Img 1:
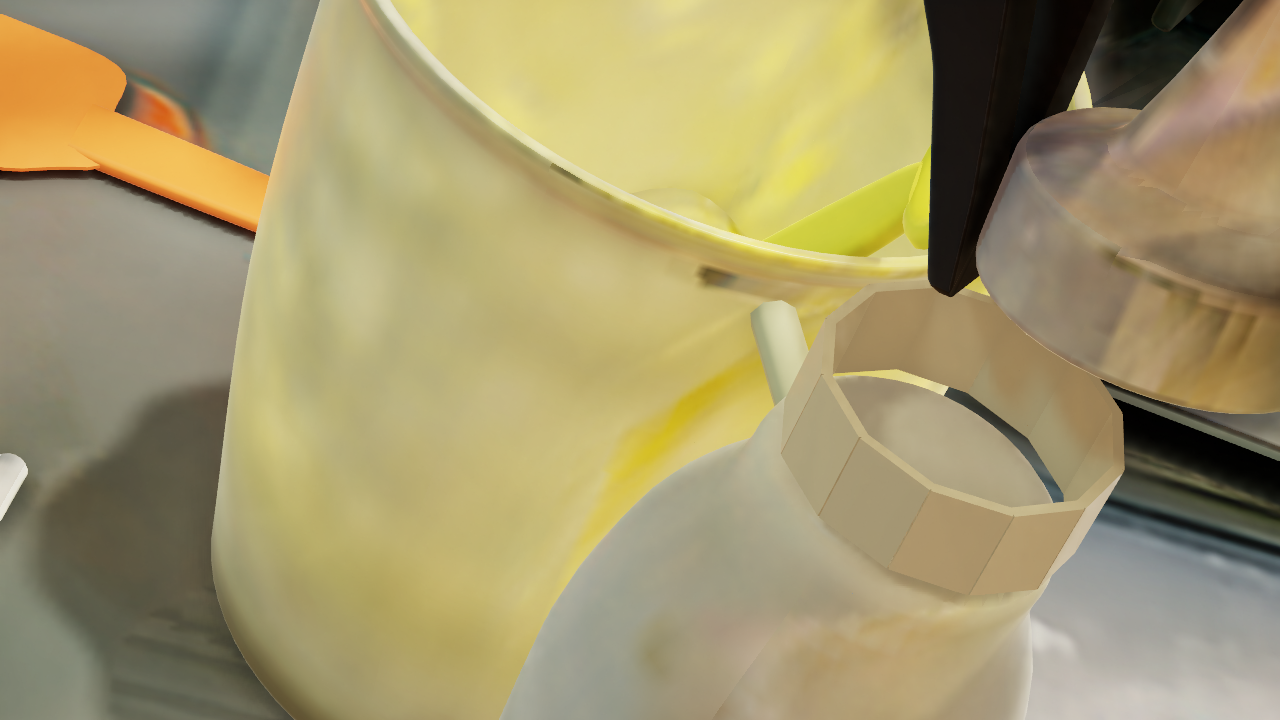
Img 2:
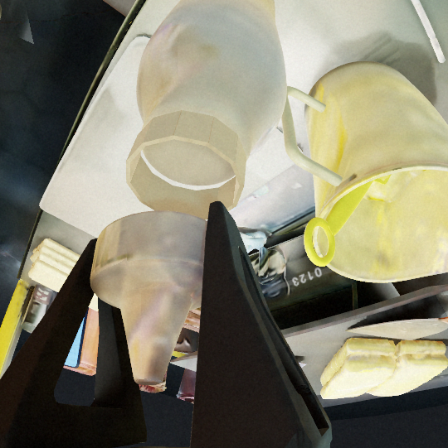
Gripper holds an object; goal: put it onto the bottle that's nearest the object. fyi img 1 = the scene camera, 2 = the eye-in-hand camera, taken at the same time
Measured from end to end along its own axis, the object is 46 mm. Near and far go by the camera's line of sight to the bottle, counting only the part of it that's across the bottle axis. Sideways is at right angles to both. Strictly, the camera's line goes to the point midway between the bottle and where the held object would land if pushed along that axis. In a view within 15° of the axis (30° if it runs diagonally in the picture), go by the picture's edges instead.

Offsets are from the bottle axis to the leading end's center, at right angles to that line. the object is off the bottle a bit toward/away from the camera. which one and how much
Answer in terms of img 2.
away, 17.5 mm
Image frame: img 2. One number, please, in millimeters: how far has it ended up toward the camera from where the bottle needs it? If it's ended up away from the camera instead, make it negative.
-17.5 mm
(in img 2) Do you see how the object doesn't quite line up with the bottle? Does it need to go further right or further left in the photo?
It needs to go further right.
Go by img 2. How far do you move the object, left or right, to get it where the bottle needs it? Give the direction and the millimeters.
1.8 mm right
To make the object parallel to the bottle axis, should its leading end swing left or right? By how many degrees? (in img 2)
10° right
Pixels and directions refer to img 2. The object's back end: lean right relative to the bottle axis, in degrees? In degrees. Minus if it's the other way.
+10
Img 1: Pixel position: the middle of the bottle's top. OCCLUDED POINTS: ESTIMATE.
[974, 394]
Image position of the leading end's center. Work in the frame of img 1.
[1153, 314]
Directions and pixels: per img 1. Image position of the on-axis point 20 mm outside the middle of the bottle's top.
[1041, 272]
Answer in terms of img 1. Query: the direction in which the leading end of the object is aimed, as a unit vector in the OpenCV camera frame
[-0.23, 0.81, 0.53]
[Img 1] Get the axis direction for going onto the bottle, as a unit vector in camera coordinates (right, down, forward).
[-0.32, 0.70, 0.64]
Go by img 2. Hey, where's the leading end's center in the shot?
[160, 246]
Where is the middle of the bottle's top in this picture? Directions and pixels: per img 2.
[182, 183]
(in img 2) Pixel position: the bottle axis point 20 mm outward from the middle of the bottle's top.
[170, 232]
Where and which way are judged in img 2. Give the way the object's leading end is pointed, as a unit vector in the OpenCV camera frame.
[0.01, -0.85, 0.52]
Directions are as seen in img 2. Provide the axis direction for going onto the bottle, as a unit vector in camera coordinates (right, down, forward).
[0.19, -0.84, 0.51]
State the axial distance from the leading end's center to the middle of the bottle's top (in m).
0.0146
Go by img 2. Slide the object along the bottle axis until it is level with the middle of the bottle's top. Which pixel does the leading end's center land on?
[169, 214]
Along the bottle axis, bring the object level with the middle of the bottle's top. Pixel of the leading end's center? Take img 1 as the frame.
[1102, 401]
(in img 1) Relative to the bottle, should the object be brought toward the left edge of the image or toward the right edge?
It should be brought toward the left edge.
